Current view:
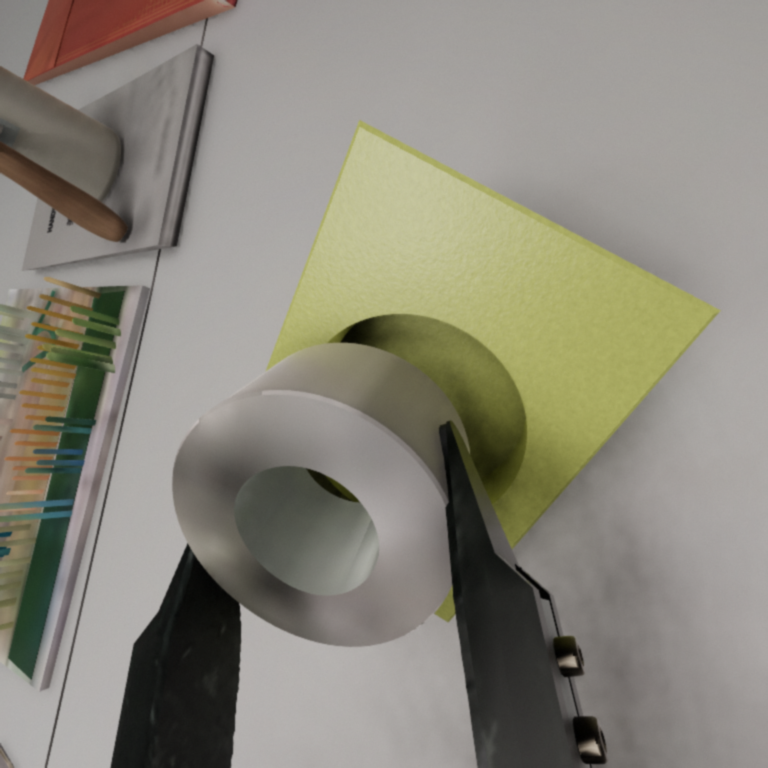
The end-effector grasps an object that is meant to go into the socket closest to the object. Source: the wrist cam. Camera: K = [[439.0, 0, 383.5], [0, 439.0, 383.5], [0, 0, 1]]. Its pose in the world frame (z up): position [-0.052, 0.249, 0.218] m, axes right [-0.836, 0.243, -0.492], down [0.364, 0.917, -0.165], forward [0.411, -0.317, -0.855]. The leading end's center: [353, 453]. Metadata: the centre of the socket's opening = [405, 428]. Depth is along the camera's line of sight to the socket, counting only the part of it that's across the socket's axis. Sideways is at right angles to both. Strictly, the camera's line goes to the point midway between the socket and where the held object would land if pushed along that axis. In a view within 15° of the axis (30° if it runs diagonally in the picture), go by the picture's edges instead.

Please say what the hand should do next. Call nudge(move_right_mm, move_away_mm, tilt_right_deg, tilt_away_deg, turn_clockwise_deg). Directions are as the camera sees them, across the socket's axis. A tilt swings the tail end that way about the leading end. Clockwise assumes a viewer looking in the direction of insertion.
nudge(8.2, -10.9, -3, 1, 0)
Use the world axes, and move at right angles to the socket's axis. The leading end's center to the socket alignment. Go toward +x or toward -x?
-x
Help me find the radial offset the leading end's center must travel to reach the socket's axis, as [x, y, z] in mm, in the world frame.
[-13.5, 1.1, -0.7]
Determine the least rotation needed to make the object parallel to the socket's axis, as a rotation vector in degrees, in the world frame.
[2, 2, -1]
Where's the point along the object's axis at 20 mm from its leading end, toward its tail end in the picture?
[326, 497]
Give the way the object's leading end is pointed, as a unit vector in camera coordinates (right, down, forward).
[0.25, -0.36, 0.90]
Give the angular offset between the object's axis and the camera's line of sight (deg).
35.6°
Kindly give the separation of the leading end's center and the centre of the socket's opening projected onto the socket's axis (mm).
8 mm
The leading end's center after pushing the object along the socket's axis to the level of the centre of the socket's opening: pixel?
[363, 439]
